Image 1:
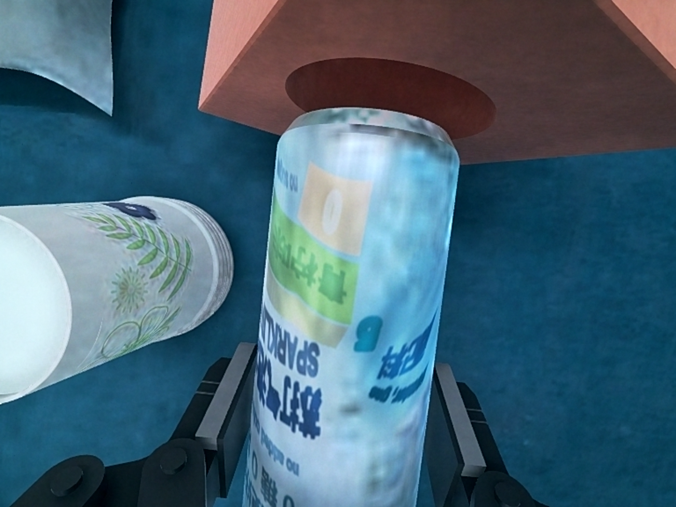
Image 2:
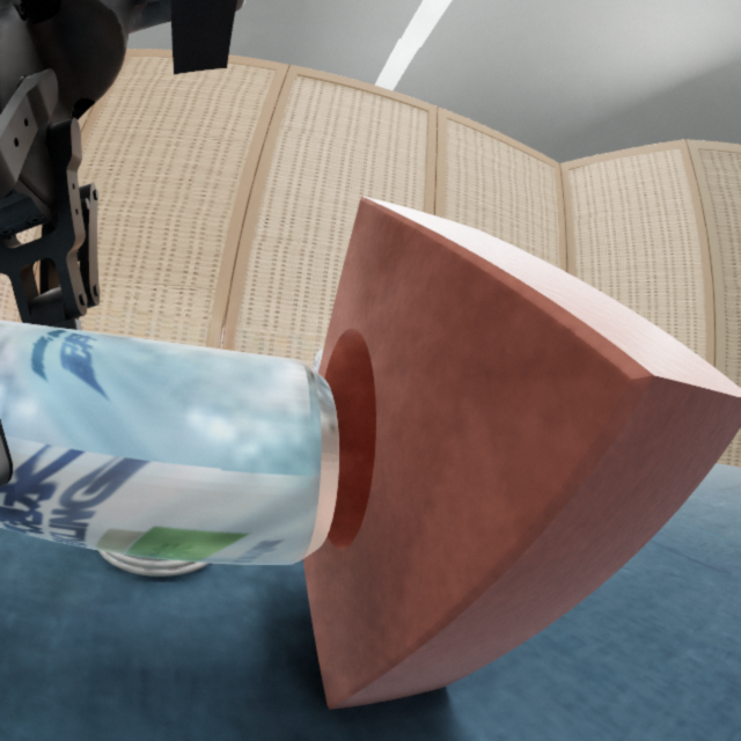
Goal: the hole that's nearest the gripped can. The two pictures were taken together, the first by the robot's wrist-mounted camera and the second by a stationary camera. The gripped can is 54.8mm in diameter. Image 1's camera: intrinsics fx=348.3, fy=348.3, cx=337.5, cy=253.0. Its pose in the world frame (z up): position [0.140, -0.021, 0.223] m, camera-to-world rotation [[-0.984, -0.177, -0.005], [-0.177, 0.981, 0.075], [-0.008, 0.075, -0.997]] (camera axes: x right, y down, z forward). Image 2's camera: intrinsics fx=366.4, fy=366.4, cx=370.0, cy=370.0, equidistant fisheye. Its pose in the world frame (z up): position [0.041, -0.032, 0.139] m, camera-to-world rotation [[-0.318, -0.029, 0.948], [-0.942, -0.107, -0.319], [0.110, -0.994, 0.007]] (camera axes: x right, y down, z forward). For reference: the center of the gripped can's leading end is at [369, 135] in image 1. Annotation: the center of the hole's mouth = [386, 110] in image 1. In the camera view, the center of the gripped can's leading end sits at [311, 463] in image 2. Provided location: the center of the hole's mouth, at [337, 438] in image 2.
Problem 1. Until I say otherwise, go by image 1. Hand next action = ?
Swing the gripped can's tail end 4 deg left, pivoting on its leading end. Move the gripped can 4 mm right and 8 mm towards the camera. Then push it straight in.
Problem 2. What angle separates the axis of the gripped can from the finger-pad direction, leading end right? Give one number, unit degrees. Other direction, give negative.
0
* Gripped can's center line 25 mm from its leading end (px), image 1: [360, 216]
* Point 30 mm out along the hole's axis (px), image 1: [367, 214]
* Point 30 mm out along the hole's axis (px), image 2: [222, 429]
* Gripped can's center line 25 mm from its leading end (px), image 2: [219, 456]
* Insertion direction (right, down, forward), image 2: [0.94, 0.11, 0.32]
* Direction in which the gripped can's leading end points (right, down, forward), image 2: [0.92, 0.12, 0.38]
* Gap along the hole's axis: 6 mm
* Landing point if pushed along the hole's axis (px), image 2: [331, 464]
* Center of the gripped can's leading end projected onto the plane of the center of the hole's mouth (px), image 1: [372, 117]
